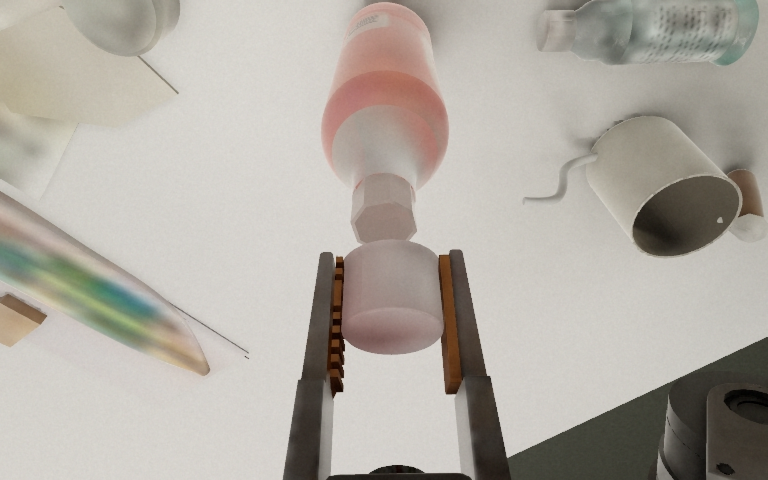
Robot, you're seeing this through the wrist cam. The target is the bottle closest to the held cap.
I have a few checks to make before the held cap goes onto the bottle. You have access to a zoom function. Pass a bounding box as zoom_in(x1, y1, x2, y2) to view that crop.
zoom_in(300, 180, 520, 400)
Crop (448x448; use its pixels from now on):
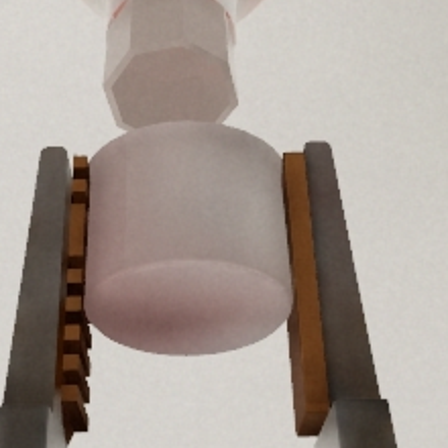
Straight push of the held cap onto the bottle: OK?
Not yet. Tilt the held cap's rear end 13.8 degrees toward the viewer, pivoting on its leading end. Shift the held cap 2.3 mm to the left and 2.1 mm away from the viewer. Then push it straight on.
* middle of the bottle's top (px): (170,95)
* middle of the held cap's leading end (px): (185,183)
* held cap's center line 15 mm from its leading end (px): (187,268)
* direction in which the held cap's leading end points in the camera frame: [-0.01, -0.79, 0.61]
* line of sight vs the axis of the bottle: 36.7 degrees
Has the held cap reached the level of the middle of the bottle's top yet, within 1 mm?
no
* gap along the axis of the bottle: 25.8 mm
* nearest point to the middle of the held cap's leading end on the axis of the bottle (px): (170,193)
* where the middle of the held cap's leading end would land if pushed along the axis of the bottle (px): (183,85)
